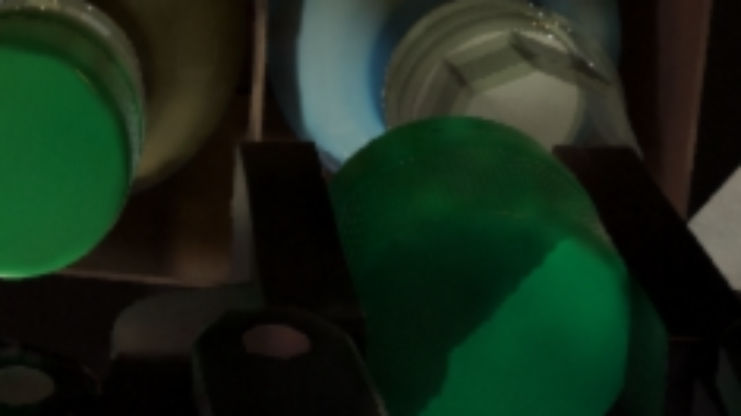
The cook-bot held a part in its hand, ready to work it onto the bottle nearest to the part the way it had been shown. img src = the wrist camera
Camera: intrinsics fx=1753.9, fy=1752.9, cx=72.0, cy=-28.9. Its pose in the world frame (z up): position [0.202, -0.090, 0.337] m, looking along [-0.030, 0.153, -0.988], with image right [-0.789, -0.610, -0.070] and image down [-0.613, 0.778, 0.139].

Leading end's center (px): [446, 241]
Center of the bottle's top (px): [536, 159]
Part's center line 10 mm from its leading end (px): [467, 294]
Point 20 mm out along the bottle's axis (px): [579, 215]
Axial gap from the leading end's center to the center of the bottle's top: 16.0 mm
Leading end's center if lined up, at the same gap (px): [569, 202]
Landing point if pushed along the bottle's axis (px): [424, 195]
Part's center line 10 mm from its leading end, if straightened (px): [462, 275]

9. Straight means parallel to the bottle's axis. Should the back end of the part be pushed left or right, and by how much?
Left, 3°

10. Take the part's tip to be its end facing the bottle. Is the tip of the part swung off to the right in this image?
No.

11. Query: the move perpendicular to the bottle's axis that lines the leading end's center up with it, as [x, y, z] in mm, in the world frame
[-6.3, -9.7, 0.0]

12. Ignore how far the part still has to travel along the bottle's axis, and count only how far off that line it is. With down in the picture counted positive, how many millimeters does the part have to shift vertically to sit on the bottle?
-3.9 mm

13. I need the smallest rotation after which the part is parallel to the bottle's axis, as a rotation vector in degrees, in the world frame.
[6, 8, 0]

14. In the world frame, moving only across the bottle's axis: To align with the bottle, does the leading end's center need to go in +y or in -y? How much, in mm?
-y, 9.7 mm

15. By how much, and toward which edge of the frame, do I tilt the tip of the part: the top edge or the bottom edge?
10° toward the bottom edge

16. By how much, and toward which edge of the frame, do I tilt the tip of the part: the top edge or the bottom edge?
10° toward the bottom edge
